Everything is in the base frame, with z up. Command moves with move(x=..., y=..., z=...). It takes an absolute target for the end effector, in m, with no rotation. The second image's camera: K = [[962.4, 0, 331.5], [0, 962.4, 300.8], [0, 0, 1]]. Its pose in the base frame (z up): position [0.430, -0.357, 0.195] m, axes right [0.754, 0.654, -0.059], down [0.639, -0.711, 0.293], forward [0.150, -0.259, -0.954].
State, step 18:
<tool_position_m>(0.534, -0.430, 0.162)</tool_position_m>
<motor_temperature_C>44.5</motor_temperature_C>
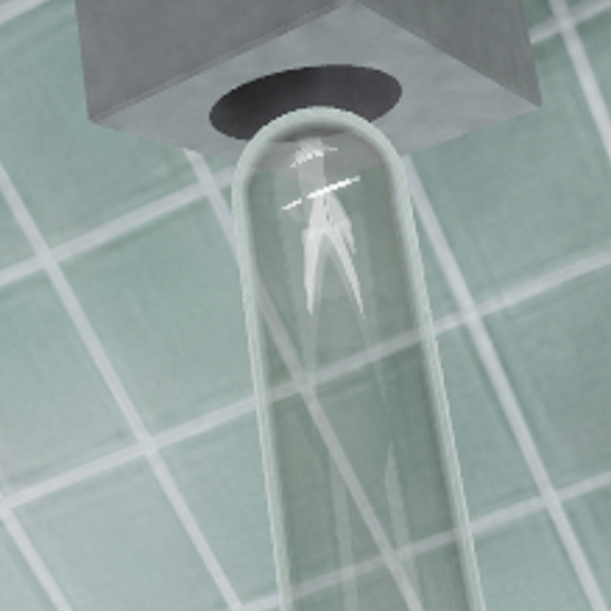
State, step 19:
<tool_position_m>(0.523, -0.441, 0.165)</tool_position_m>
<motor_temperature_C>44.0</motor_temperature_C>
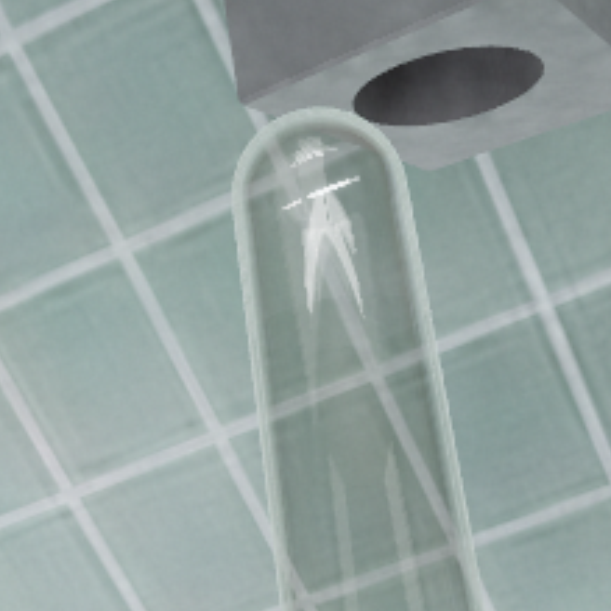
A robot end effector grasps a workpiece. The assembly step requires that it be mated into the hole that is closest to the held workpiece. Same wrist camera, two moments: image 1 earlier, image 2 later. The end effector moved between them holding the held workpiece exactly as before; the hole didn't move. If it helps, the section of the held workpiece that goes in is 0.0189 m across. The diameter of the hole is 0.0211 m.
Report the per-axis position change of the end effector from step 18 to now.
(-0.011, -0.011, 0.003)
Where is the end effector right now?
(0.523, -0.441, 0.165)
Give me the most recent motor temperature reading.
44.0 C
